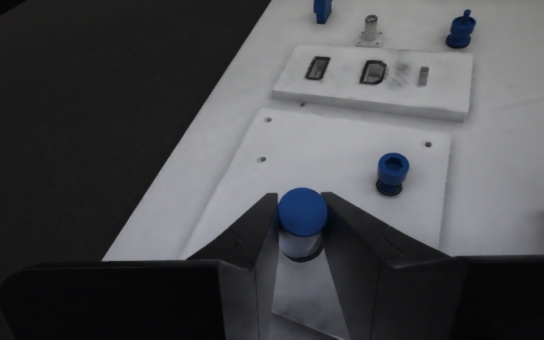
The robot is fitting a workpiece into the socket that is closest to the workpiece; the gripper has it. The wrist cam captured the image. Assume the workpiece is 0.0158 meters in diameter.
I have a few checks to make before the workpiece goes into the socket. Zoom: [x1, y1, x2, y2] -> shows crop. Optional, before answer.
[210, 90, 380, 260]
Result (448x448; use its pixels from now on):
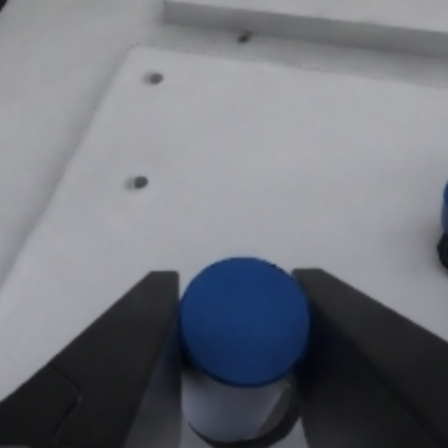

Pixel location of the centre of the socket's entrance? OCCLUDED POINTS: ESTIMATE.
(242, 392)

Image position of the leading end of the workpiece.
(225, 395)

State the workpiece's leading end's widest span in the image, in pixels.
93 px

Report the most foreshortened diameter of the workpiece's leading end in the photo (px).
90 px

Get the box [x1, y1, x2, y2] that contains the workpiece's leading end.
[180, 350, 271, 442]

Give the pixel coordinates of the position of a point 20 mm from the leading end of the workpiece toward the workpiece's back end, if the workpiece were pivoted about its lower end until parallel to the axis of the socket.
(207, 348)

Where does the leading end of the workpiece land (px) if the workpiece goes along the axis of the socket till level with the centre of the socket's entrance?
(227, 401)

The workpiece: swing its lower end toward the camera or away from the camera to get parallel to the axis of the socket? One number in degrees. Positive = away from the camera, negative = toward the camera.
-13

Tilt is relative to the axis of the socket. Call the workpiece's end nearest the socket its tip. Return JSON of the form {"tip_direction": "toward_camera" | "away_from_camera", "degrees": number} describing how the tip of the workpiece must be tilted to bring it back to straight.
{"tip_direction": "toward_camera", "degrees": 13}

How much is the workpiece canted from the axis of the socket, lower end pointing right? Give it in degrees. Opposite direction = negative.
-7

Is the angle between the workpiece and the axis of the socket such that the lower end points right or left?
Left

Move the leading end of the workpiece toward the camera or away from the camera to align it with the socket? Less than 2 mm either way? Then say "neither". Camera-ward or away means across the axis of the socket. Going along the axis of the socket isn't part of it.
neither

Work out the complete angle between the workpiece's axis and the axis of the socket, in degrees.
15°
